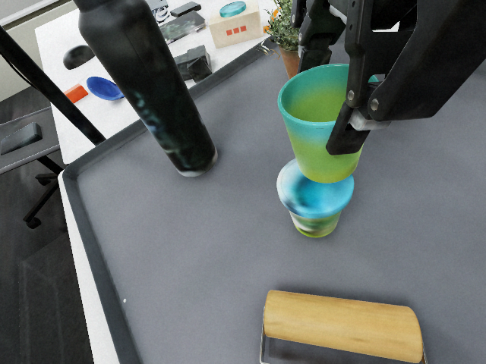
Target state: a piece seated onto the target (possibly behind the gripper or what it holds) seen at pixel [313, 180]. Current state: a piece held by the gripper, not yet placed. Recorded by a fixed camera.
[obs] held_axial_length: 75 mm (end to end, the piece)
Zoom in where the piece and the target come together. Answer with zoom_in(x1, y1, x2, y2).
zoom_in(240, 70, 430, 260)
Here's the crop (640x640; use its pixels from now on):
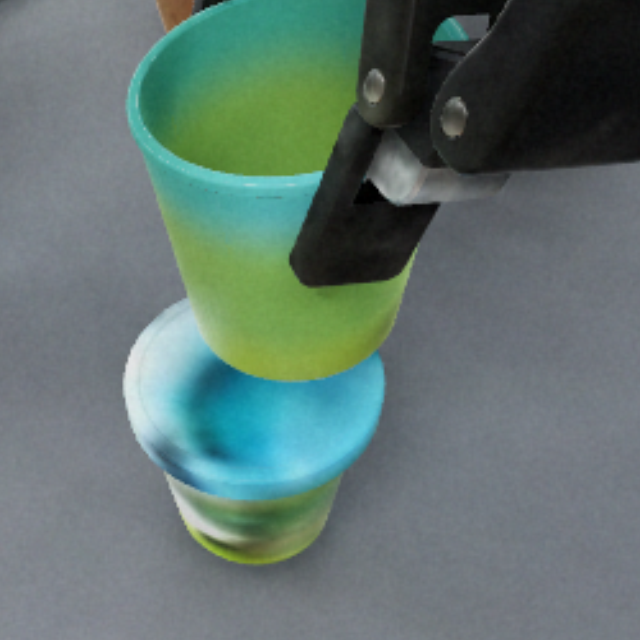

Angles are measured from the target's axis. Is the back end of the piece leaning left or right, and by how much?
Left, 2°

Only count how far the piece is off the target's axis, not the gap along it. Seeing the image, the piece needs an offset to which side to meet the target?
The left

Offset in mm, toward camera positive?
-8.5 mm

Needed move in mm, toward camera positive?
8.5 mm
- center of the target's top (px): (248, 372)
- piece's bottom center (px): (292, 308)
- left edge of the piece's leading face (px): (197, 312)
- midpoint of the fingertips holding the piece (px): (266, 192)
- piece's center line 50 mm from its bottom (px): (290, 167)
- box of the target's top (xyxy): [123, 281, 383, 482]
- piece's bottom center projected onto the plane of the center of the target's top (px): (291, 349)
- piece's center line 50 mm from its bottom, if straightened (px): (298, 163)
